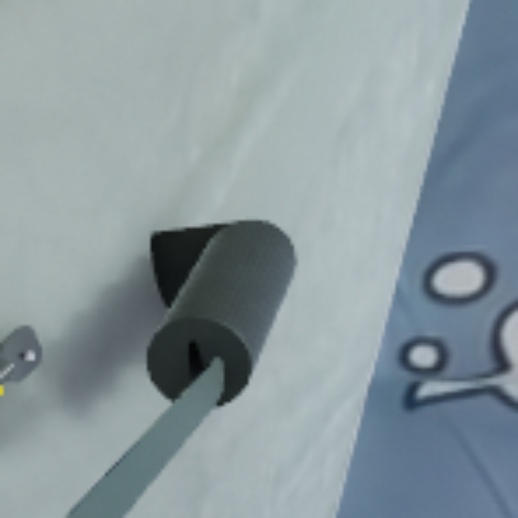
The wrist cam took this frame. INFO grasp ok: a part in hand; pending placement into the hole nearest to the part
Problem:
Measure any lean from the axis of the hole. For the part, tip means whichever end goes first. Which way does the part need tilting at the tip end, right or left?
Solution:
Left

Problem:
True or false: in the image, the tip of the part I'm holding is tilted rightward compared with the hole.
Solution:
True

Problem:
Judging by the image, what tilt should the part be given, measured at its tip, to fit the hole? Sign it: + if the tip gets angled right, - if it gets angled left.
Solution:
-7.4°

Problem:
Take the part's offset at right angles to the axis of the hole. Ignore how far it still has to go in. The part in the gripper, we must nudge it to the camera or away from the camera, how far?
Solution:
Away from the camera, 4.2 mm.

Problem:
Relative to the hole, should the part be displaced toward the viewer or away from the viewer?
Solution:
Away from the viewer

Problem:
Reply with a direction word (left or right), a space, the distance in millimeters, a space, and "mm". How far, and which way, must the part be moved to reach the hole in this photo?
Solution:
left 6.9 mm

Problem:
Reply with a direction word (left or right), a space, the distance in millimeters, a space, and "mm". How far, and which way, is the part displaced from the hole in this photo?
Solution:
right 6.9 mm

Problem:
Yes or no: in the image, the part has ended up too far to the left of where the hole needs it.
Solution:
No

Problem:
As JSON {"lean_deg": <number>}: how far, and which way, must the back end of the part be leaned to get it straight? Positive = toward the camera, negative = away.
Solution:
{"lean_deg": -11.6}

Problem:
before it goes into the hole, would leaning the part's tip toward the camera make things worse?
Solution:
no

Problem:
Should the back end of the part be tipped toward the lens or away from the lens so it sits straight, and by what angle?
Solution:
Away from the lens, 11.6°
